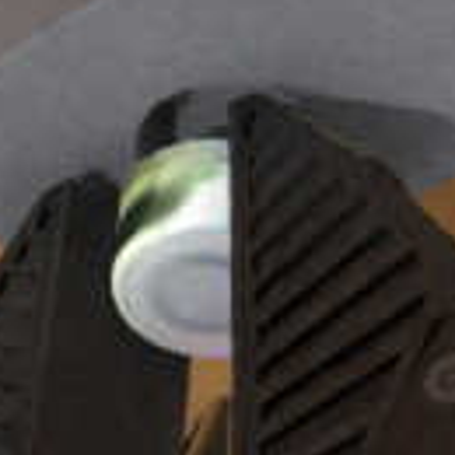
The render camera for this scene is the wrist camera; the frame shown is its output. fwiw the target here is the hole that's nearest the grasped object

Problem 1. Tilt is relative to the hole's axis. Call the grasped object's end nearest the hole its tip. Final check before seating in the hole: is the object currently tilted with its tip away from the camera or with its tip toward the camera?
It is tilted with its tip 6° away from the camera.
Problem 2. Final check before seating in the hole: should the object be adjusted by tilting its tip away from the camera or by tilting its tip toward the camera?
It should be adjusted by tilting its tip 6° toward the camera.
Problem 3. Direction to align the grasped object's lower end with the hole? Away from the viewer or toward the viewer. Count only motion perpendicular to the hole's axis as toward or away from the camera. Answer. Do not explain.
toward
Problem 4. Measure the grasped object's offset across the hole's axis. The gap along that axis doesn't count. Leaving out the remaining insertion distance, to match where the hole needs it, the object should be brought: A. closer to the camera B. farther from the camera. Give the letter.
A
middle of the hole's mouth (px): [234, 150]
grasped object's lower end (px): [215, 202]
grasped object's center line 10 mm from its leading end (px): [213, 263]
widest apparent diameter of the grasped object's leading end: 189 px
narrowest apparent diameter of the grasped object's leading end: 134 px
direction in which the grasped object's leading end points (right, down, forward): [0.07, -0.59, 0.80]
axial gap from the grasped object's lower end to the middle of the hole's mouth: 2.9 mm
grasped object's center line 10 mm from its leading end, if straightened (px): [211, 269]
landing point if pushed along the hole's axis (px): [216, 183]
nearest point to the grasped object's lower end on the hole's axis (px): [233, 169]
